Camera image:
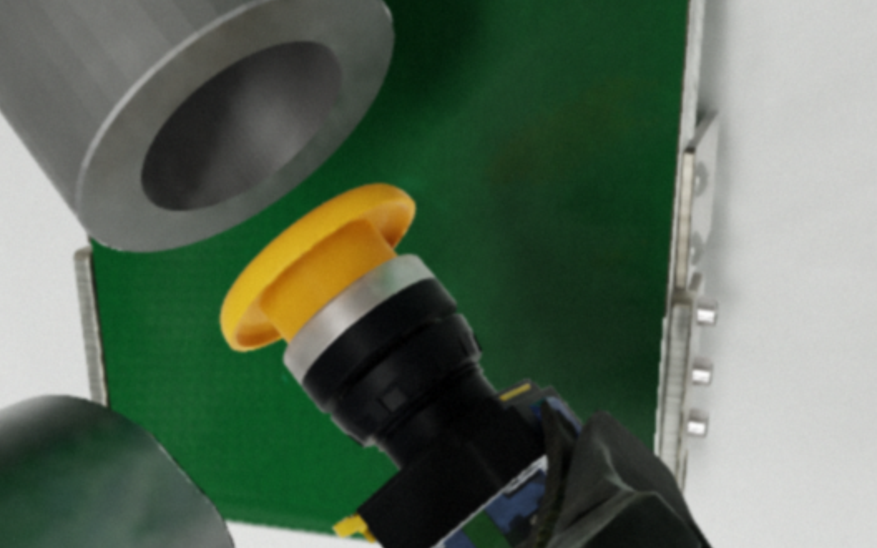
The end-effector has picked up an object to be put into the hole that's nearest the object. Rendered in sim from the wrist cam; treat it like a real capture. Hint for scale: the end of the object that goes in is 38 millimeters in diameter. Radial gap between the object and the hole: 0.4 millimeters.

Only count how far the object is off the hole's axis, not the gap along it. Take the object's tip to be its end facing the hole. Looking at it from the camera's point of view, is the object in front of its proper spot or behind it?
behind
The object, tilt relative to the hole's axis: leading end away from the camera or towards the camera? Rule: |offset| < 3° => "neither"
towards
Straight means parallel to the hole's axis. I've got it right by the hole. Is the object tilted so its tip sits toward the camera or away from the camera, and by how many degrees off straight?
Tip toward the camera, 4°
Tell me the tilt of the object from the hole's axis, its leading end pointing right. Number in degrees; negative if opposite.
-2
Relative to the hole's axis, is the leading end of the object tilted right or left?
left
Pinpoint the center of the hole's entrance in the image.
[244, 130]
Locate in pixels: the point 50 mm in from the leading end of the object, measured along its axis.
[493, 489]
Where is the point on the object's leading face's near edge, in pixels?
[281, 222]
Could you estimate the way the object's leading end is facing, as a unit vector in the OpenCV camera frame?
[-0.62, -0.78, 0.07]
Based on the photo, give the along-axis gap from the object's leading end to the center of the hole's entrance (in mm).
21.4 mm
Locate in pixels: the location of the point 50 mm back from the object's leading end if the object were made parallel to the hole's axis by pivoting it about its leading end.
[485, 492]
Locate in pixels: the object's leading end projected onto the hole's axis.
[319, 230]
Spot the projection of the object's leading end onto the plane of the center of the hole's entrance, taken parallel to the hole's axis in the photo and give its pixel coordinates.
[229, 151]
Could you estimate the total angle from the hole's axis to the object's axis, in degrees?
5°
